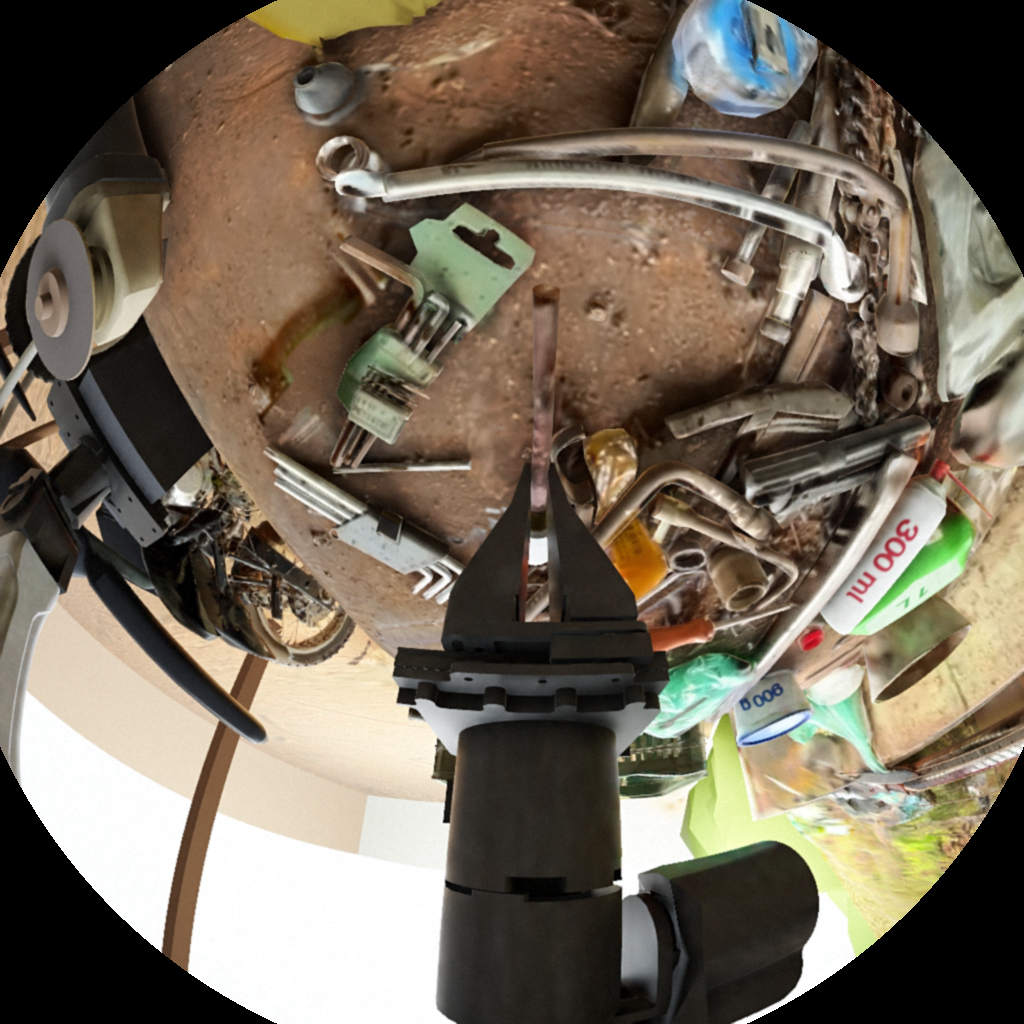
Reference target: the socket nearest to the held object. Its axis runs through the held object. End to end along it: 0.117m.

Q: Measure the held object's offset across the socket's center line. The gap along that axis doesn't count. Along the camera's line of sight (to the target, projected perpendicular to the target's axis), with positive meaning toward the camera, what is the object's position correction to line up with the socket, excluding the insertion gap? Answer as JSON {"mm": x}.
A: {"mm": 4.7}
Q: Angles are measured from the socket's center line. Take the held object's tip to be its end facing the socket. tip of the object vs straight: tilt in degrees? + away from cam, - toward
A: -5°
